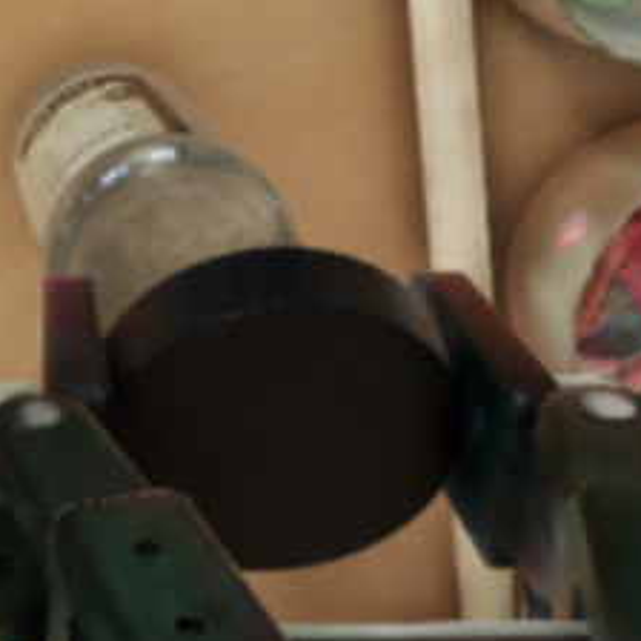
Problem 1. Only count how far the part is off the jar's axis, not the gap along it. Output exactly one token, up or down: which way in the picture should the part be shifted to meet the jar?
down
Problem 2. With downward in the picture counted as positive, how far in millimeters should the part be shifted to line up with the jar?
+1 mm
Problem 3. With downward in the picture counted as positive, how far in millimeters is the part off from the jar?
-1 mm
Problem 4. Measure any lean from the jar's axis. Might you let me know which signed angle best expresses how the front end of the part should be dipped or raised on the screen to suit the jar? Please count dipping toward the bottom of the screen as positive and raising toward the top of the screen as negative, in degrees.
+17°
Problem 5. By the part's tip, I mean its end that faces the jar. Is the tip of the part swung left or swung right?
It's swung right.
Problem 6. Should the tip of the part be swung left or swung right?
It should be swung left.
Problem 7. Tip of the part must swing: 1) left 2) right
1
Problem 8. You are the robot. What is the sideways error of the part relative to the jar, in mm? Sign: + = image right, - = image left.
+2 mm
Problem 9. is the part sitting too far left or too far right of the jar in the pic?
too far right
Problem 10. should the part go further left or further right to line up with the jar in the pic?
further left
